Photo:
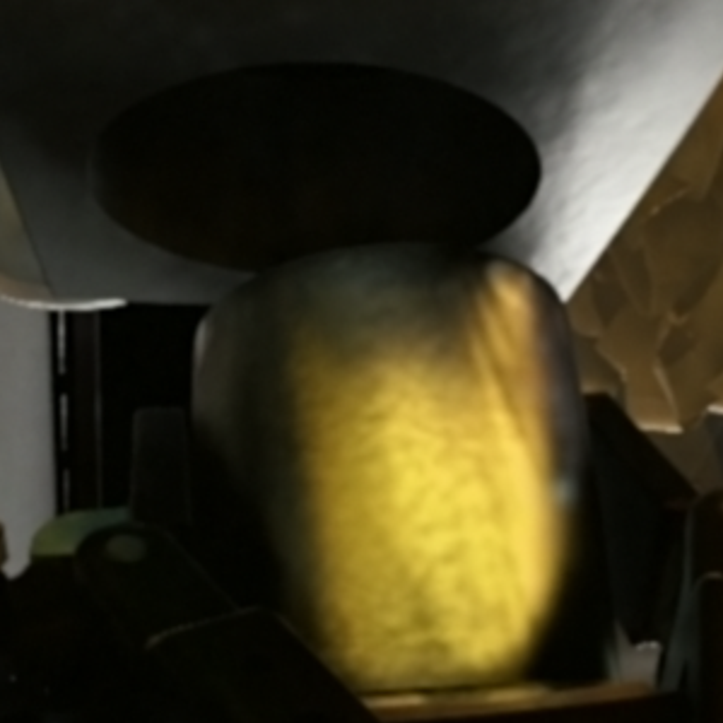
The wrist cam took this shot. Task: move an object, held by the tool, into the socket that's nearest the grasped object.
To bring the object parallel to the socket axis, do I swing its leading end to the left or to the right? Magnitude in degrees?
right, 3.4°
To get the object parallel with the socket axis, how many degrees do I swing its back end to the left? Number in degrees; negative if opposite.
3.4
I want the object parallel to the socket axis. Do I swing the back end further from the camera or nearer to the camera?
further
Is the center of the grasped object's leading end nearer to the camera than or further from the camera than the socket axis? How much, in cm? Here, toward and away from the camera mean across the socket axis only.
further, 3.03 cm
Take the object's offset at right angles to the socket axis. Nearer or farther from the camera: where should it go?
nearer
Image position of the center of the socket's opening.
x=314, y=189
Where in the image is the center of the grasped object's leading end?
x=381, y=324
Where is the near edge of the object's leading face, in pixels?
x=385, y=236
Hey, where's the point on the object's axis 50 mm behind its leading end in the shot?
x=400, y=655
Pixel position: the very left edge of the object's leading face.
x=196, y=335
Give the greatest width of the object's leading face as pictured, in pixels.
361 px
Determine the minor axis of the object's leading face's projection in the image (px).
152 px
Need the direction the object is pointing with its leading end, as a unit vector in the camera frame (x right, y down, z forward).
[0.01, -0.88, 0.48]
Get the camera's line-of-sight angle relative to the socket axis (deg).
63.2°
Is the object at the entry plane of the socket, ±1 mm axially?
no
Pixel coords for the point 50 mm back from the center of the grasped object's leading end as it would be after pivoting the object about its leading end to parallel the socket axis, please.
x=377, y=658
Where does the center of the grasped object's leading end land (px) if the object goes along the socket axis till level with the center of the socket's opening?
x=380, y=277
